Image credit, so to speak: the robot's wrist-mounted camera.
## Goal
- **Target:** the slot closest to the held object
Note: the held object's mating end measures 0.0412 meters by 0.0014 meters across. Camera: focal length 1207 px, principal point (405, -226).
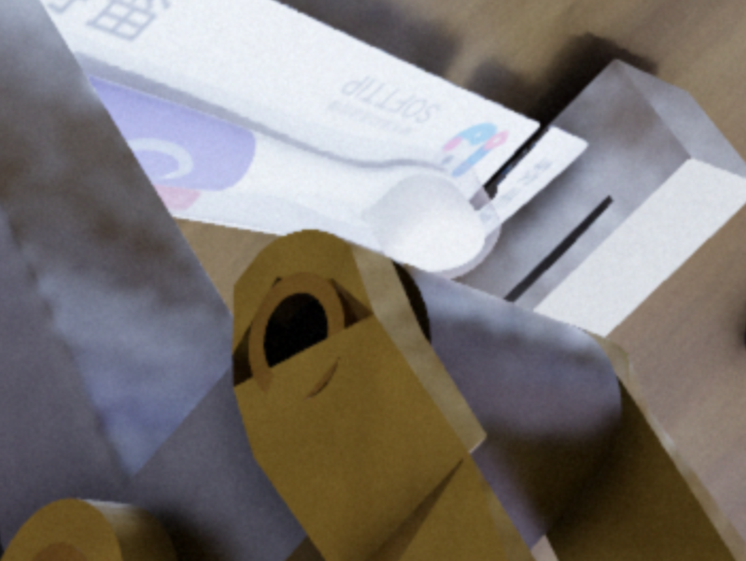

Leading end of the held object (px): (523, 202)
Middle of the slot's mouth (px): (546, 262)
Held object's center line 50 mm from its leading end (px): (419, 169)
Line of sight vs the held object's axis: 25 degrees
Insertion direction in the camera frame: [0.62, 0.39, 0.68]
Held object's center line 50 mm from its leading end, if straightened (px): (385, 165)
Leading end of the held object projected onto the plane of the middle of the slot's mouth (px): (531, 204)
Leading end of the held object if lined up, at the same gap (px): (538, 261)
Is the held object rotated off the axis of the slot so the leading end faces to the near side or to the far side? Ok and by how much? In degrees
Far side, 9 degrees
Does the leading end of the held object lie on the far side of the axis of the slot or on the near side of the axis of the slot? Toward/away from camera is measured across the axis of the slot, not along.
Far side
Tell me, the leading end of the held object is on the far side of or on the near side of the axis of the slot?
Far side
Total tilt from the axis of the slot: 9 degrees
